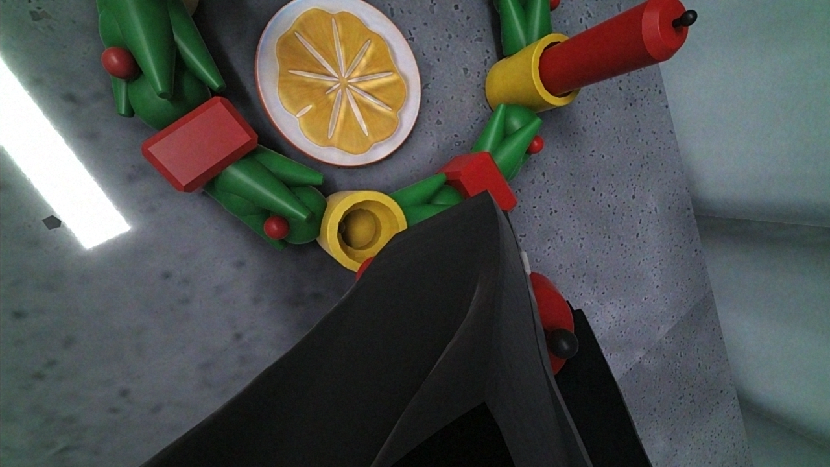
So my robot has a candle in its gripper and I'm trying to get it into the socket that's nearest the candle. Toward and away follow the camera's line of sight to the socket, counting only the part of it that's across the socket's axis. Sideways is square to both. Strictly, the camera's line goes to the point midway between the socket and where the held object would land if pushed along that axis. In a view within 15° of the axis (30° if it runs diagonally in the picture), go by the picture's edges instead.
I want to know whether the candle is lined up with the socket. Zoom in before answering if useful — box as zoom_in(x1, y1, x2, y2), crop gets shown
zoom_in(220, 150, 490, 420)
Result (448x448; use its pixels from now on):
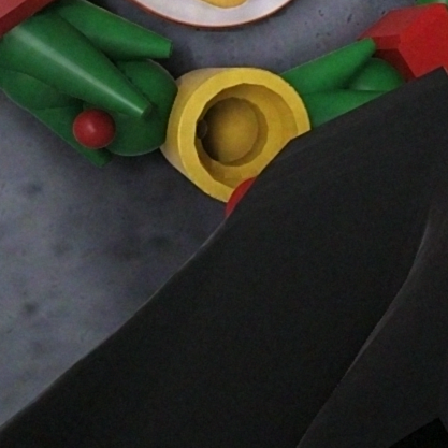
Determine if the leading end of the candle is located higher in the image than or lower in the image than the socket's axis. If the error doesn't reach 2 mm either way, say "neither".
Lower
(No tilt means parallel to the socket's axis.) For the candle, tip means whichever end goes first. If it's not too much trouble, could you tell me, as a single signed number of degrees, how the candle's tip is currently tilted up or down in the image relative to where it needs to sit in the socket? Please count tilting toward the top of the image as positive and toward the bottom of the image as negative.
-6°
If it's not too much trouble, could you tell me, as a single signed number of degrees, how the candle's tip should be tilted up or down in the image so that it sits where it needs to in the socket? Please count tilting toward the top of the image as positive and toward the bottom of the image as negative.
+6°
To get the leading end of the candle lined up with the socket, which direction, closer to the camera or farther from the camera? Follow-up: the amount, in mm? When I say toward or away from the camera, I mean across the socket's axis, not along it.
Closer, 6 mm
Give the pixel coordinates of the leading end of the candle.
[257, 211]
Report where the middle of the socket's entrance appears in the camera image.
[247, 136]
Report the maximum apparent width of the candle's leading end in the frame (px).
73 px
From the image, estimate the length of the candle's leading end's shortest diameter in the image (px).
67 px
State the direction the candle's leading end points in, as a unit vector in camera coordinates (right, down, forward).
[-0.45, -0.02, 0.89]
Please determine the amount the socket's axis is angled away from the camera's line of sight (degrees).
18°
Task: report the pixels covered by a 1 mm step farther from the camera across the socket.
5.5
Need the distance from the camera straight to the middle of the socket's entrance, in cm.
10.6 cm
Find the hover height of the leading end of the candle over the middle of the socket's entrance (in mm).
5 mm
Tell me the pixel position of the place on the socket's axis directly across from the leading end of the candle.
[257, 140]
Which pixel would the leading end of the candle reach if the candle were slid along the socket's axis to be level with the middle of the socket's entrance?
[248, 204]
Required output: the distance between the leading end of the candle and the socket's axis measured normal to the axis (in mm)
12 mm
